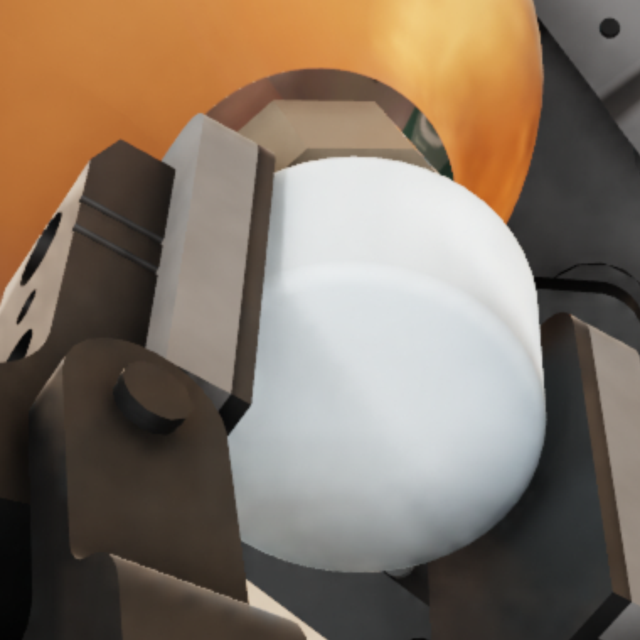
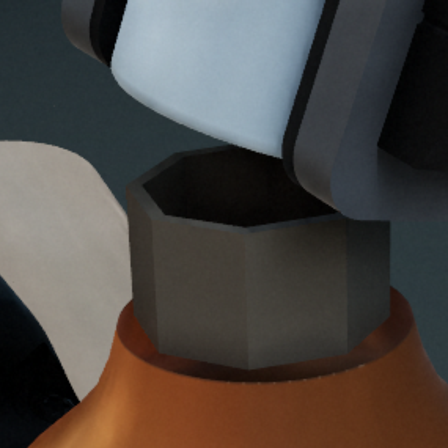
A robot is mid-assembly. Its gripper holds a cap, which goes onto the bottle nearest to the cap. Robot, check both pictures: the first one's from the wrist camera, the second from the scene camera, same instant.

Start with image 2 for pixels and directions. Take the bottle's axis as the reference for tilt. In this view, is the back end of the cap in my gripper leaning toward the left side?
No

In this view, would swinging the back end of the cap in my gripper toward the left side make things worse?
No
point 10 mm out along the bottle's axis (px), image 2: (254, 78)
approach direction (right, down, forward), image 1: [-0.18, -0.33, 0.92]
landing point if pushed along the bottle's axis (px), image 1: (337, 274)
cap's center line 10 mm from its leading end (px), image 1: (354, 376)

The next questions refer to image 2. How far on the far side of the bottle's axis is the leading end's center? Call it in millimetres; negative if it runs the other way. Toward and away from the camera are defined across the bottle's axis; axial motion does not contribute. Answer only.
0

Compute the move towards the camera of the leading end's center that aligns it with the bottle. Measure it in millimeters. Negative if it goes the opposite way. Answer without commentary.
0

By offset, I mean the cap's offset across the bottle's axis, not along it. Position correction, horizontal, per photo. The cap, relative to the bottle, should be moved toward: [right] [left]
Left
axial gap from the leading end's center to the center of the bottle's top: 7 mm

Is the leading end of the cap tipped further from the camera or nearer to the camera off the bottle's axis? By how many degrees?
5° nearer

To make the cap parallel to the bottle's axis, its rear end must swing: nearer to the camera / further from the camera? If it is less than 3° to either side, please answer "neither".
nearer
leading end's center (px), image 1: (357, 304)
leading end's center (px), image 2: (264, 115)
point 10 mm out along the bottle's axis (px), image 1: (378, 320)
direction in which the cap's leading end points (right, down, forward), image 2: [-0.25, 0.88, 0.41]
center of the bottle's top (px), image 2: (256, 183)
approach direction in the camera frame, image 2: [0.08, 0.88, 0.47]
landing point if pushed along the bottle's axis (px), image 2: (266, 184)
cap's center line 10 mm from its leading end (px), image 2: (298, 8)
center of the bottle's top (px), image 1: (348, 274)
